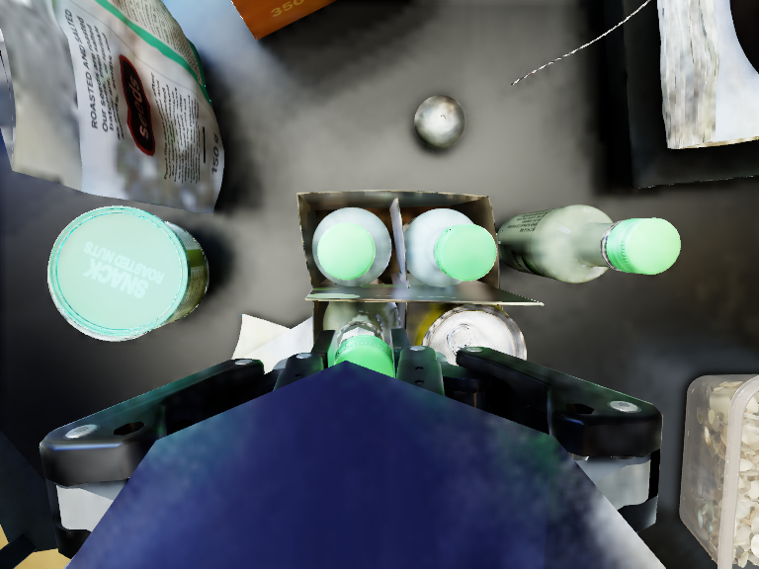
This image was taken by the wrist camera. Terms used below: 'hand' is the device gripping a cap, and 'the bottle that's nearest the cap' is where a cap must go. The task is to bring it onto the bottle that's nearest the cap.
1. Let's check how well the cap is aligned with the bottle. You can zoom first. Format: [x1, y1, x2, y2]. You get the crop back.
[320, 320, 430, 430]
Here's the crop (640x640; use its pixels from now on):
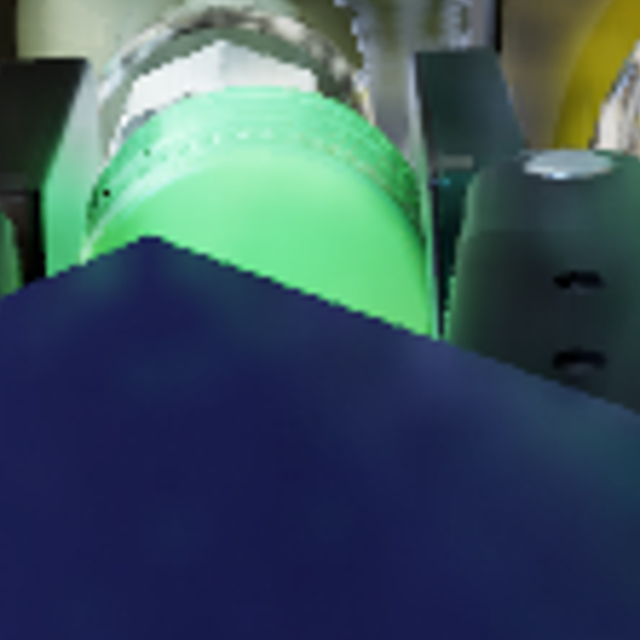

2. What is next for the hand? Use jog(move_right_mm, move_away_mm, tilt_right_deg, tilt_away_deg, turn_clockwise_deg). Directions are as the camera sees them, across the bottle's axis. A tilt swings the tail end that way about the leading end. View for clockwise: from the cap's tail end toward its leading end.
jog(-3.0, 0.4, 0, 0, 0)

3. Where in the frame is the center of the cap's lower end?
[258, 253]

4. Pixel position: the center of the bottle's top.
[222, 206]

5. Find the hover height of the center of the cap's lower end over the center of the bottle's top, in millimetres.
12.8

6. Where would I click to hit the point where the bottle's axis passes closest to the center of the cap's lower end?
[217, 255]

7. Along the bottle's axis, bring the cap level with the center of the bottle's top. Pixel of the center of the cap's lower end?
[261, 204]
